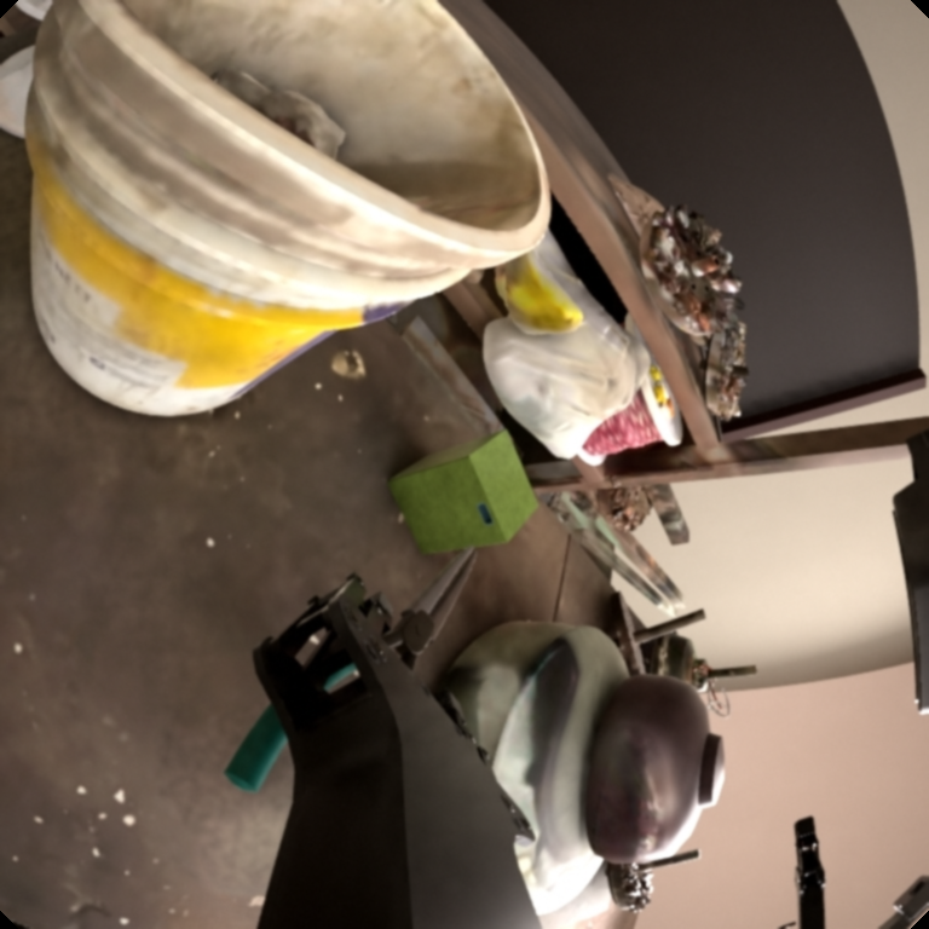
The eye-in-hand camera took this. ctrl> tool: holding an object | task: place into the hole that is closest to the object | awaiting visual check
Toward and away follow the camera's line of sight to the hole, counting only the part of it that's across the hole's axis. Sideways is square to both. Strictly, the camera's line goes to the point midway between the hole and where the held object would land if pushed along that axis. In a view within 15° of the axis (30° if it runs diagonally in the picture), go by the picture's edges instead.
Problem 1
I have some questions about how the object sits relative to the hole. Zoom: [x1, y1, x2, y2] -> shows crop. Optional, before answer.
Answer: [410, 470, 540, 600]
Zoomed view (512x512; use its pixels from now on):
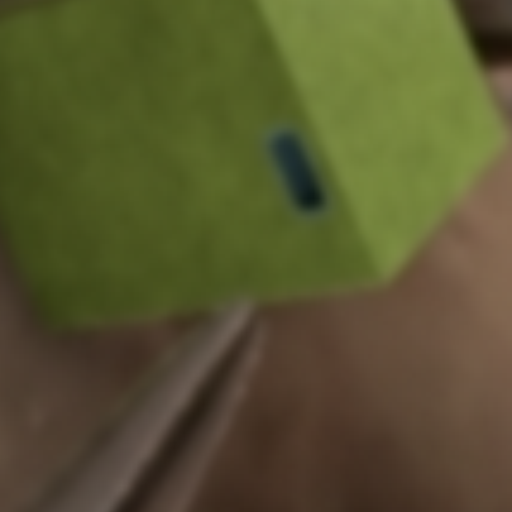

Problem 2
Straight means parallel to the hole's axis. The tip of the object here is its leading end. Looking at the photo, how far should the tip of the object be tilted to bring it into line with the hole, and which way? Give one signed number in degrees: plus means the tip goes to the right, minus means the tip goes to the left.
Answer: 4°

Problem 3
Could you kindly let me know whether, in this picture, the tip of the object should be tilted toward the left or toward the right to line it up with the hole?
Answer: The tip should be tilted toward the right.

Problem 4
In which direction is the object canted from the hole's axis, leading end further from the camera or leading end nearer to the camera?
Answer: further

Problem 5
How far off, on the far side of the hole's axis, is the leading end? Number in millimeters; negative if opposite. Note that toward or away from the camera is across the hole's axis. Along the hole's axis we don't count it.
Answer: 3

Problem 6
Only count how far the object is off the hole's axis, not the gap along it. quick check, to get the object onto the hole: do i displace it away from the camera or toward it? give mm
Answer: toward the camera, 3 mm

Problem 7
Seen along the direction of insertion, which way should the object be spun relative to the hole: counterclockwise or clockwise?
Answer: It should be spun clockwise.

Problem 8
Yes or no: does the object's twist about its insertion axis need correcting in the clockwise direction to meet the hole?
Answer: Yes
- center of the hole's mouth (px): (297, 172)
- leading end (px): (250, 311)
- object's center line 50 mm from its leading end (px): (131, 482)
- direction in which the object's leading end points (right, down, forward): [0.32, -0.27, 0.91]
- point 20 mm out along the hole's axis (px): (234, 232)
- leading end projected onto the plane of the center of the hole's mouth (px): (332, 225)
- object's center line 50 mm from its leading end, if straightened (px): (61, 505)
